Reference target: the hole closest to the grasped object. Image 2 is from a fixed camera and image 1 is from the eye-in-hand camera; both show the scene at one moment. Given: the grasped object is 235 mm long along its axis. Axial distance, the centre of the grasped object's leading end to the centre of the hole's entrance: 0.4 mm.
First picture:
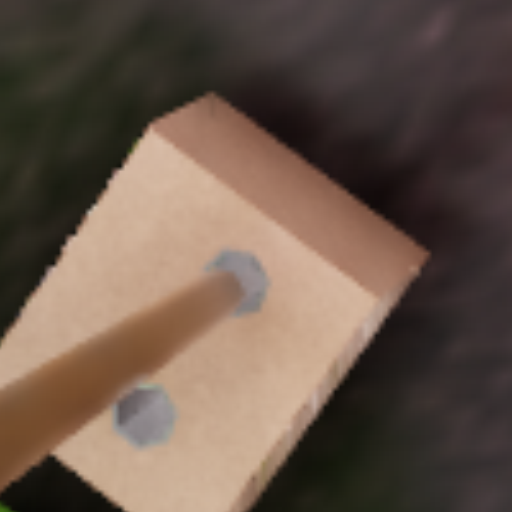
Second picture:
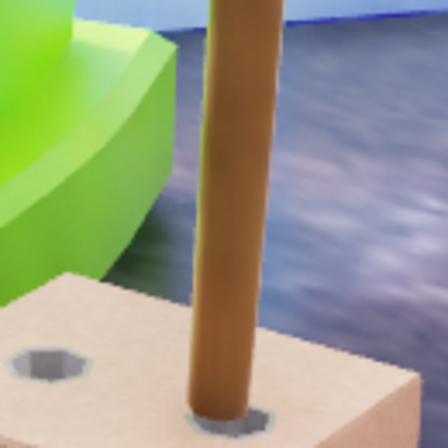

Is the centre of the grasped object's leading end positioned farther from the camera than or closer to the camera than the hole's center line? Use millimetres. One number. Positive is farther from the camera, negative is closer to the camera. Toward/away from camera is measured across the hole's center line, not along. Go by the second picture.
1.3

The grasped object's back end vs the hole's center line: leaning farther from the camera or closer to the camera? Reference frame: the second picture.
Closer

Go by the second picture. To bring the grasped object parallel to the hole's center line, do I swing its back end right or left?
Left

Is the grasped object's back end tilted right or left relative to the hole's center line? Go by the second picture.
Right
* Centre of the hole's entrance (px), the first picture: [235, 283]
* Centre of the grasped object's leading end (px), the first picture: [220, 292]
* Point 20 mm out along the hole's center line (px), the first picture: [179, 324]
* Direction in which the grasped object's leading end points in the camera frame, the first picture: [0.26, 0.00, 0.97]
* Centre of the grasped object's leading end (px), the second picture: [218, 407]
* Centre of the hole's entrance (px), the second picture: [231, 419]
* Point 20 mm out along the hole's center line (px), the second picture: [237, 151]
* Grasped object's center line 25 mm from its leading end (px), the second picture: [243, 73]
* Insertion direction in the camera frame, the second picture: [-0.08, 0.85, 0.51]
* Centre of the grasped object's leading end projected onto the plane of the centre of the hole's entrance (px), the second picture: [218, 411]
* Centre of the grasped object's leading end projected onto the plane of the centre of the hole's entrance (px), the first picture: [221, 291]
